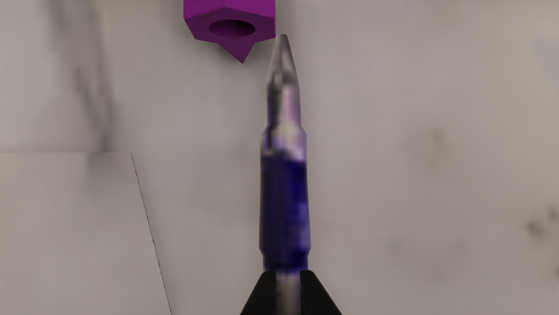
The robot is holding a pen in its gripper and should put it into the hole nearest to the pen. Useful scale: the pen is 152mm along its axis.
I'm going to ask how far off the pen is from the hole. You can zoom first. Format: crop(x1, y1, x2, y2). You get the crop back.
crop(190, 0, 430, 240)
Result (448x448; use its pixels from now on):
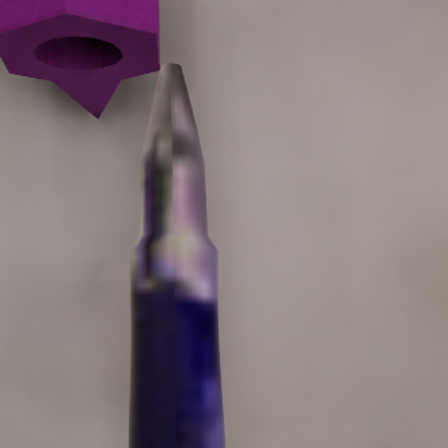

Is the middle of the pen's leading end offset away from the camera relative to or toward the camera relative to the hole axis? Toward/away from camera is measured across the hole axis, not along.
Toward

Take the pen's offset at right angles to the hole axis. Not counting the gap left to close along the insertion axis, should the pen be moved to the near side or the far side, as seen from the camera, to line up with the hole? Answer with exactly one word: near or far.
far

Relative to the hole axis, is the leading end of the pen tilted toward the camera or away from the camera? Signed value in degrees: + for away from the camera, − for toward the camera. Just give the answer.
-1
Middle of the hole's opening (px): (78, 54)
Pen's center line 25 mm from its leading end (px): (174, 242)
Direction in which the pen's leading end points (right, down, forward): [-0.02, -1.00, 0.08]
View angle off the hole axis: 67°
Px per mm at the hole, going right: 6.6
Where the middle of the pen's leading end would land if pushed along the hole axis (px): (170, 28)
